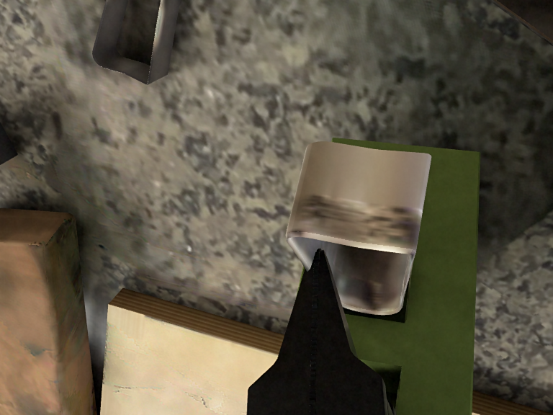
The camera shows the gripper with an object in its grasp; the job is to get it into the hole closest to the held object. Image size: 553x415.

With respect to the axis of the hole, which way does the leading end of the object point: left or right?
Right

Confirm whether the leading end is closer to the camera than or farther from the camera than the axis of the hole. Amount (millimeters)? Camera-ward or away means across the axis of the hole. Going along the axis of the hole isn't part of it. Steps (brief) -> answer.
Leading end at (371, 277), hole at (367, 279)
Gap along the axis ≈ 7.1 mm
Pushed straight in, it lands at (370, 290)
Its miss has a component of 11.3 px closer to the camera
Scale that way ≈ 3.14 px/mm
Offset = 11.3 / 3.14 = 3.6 mm
So: 3.6 mm closer

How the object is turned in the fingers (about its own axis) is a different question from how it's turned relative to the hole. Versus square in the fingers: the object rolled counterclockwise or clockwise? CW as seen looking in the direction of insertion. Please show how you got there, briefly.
Across its leading end, its midline runs from (353, 274) to (389, 280)
Square in the fingers, that would run from (353, 279) to (389, 275)
So it's rolled about 16° clockwise
So: Clockwise

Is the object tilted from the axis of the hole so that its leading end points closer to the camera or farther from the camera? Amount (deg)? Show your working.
If it were straight, the object would be seen about 32° from end-on
It's seen about 16° from end-on
Its tail end leans 32 - 16 = 16° closer to the camera, so its leading end points farther from the camera
So: 16° farther

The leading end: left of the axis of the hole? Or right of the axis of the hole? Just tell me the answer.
Right

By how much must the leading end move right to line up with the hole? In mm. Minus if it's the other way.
-1.0

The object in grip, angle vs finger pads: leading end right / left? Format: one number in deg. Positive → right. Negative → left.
-4

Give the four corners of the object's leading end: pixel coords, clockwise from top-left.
(360, 239), (395, 245), (382, 316), (346, 310)

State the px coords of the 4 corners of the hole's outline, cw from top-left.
(331, 239), (414, 250), (406, 323), (317, 309)

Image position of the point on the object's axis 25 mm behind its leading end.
(365, 247)

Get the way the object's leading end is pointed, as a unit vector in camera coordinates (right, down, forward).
[0.19, 0.38, 0.91]
